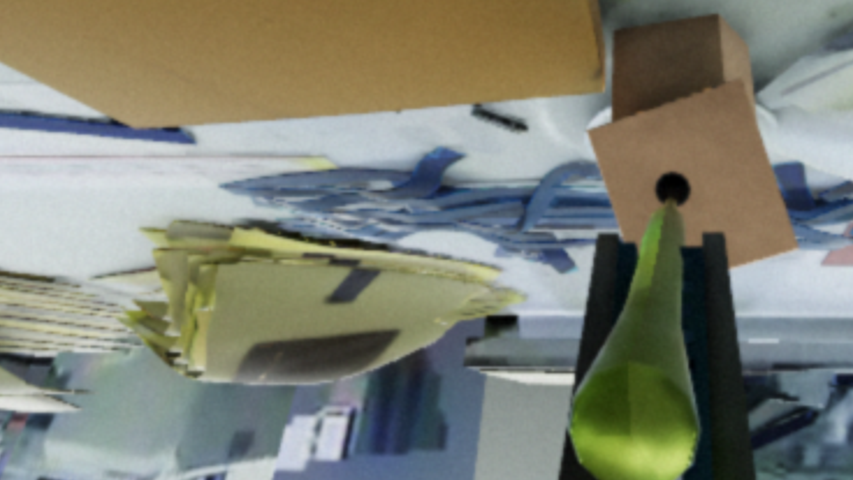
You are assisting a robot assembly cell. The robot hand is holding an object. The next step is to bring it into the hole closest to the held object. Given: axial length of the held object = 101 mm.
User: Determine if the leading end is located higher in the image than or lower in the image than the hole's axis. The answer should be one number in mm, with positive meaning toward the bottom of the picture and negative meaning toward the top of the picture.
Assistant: 0.1
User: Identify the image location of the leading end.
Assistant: (670, 204)
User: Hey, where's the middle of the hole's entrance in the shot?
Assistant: (672, 189)
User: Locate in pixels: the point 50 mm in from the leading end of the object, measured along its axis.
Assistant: (661, 255)
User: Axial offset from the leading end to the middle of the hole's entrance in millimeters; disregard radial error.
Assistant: Unclear from nearly end-on: about 12 to 29 mm. A look from the side would help.
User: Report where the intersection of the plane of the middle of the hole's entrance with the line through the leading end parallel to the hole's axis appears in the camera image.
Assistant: (672, 190)
